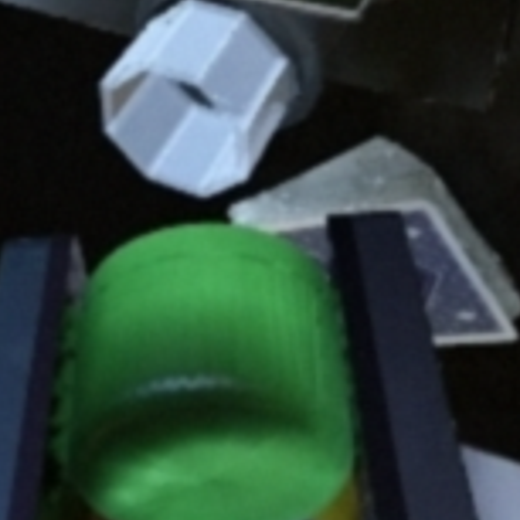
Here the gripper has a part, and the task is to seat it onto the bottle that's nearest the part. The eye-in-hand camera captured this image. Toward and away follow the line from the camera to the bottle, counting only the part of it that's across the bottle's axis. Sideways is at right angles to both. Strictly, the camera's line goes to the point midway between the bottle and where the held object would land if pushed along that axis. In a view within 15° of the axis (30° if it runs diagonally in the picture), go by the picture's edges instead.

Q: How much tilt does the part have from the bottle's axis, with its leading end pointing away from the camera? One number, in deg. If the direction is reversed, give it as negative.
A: 11

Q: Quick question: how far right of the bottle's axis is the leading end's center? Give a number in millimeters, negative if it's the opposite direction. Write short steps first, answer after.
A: Leading end at (208, 308), bottle at (172, 130)
Gap along the axis ≈ 16.8 mm
Pushed straight on, it lands at (270, 192)
Its miss has a component of 115.9 px right
Scale that way ≈ 8.63 px/mm
Offset = 115.9 / 8.63 = 13.4 mm
Final answer: 13.4

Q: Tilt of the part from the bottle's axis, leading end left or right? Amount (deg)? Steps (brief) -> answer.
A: Leading end at (208, 308)
10 mm back along its center line: (209, 401)
If it were straight, that would be at (162, 392)
The difference has a component of 44.7 px right
At about 10.98 px/mm, that's 44.7 / 10.98 = 4.1 mm
Its rear end leans asin(4.1 / 10) = 24° that way, so its leading end points left
Final answer: 24 degrees left
